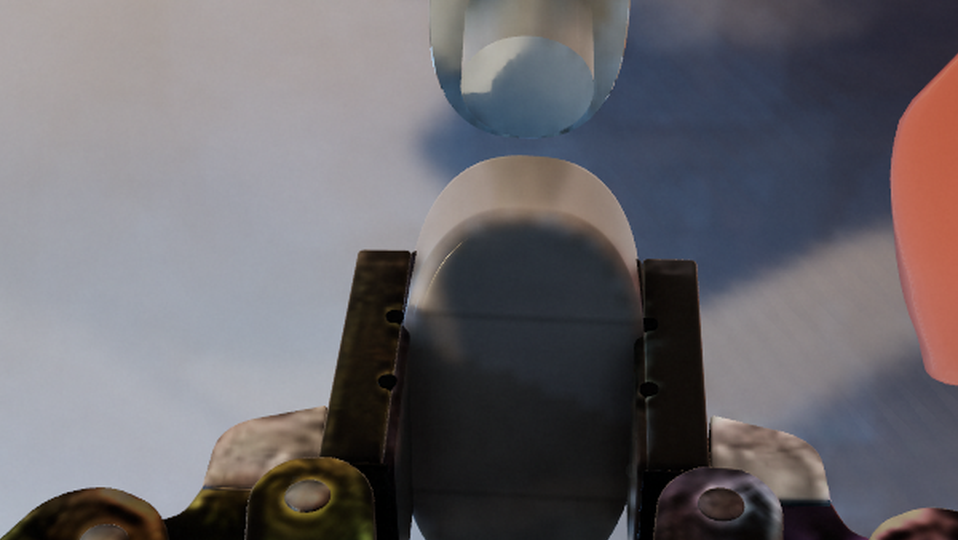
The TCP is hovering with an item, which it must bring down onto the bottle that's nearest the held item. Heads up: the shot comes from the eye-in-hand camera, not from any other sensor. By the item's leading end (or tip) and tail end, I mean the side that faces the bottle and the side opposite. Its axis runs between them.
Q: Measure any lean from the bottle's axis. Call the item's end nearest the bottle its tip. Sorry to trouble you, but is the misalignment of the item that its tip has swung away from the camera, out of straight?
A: Yes
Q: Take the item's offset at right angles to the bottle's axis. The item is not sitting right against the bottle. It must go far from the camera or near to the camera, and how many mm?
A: Near to the camera, by 4 mm.
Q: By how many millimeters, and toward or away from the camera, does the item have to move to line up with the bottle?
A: 4 mm toward the camera.
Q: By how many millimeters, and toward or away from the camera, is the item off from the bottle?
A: 4 mm away from the camera.
